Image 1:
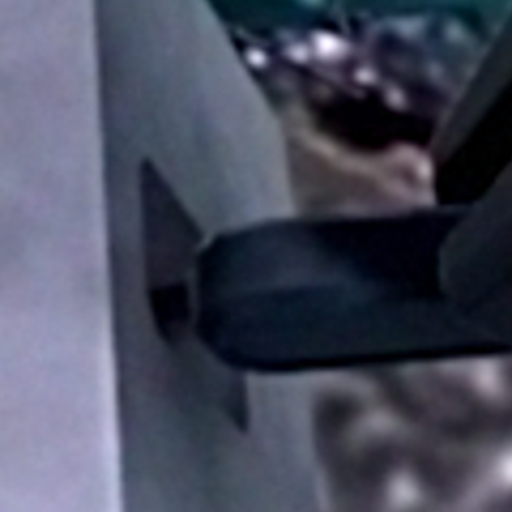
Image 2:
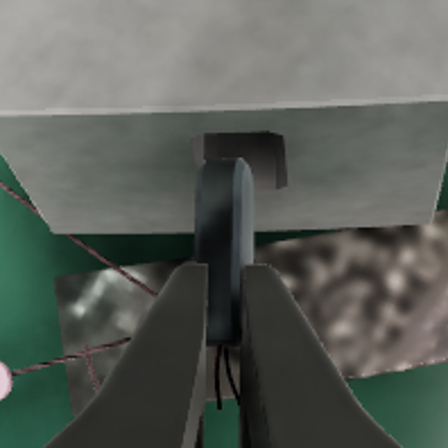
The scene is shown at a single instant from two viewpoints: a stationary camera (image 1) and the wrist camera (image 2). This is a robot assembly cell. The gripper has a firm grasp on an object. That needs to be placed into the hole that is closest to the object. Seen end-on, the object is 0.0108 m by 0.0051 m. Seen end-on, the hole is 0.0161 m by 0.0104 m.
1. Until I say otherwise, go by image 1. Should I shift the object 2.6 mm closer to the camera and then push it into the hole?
Not yet. That move goes the wrong way. Tilt the object's tail end 7° up in the image and 9° closer to the camera, pivoting on its leading end. Turn it 5° clockwise, as seen from its tail end. Move the object 2.6 mm farther from the camera. Then guide it straight in.
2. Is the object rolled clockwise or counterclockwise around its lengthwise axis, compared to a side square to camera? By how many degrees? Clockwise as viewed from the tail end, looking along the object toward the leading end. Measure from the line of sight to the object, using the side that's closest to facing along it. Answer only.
clockwise, 23°
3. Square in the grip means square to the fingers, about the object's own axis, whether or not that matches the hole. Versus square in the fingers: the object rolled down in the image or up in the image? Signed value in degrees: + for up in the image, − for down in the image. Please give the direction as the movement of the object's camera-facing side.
-11
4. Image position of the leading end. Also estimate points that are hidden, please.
(193, 305)
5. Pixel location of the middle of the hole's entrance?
(197, 300)
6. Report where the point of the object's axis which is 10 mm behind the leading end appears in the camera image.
(384, 290)
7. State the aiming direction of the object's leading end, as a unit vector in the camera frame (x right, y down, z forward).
[-0.99, 0.09, -0.11]
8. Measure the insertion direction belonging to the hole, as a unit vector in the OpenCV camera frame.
[-0.98, 0.19, 0.06]
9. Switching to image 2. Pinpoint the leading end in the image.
(226, 159)
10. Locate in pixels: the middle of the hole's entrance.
(241, 163)
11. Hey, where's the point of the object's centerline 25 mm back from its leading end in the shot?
(222, 377)
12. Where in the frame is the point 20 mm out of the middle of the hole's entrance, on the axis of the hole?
(239, 328)
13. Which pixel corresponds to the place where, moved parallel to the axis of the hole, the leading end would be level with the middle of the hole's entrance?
(226, 156)
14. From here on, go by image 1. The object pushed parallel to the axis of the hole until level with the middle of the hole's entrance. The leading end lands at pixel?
(185, 307)
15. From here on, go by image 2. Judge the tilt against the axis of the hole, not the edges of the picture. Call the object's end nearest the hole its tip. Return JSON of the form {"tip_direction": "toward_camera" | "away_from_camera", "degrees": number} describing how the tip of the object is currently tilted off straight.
{"tip_direction": "toward_camera", "degrees": 11}
